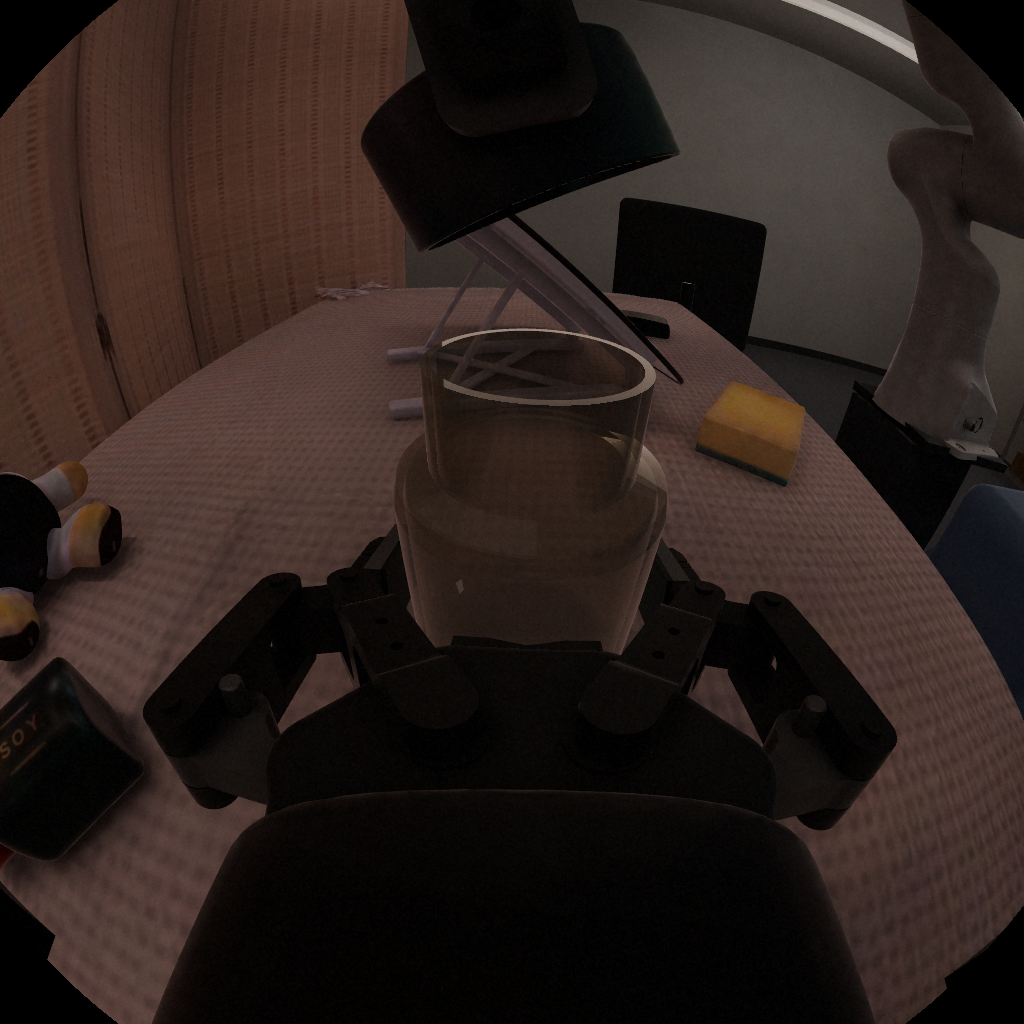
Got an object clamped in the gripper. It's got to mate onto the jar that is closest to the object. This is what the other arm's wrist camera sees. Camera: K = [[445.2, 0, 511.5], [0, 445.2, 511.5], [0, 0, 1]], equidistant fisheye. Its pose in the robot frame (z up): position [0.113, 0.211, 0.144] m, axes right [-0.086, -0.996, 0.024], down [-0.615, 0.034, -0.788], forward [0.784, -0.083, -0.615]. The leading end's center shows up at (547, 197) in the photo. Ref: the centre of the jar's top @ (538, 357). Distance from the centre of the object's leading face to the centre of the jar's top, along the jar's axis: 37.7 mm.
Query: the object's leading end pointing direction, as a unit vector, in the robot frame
[-0.06, -0.43, -0.90]
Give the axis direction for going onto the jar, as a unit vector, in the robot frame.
[0.00, 0.00, -1.00]
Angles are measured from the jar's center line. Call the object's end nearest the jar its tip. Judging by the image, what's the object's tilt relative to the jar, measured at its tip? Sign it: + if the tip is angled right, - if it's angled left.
26.0°
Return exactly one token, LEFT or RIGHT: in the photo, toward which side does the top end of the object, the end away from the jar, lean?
LEFT
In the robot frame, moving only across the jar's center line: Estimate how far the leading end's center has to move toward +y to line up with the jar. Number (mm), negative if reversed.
+1
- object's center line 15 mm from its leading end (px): (518, 138)
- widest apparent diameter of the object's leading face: 281 px
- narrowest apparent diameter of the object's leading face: 15 px
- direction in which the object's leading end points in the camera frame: [0.42, 0.73, 0.54]
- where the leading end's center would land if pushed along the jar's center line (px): (540, 356)
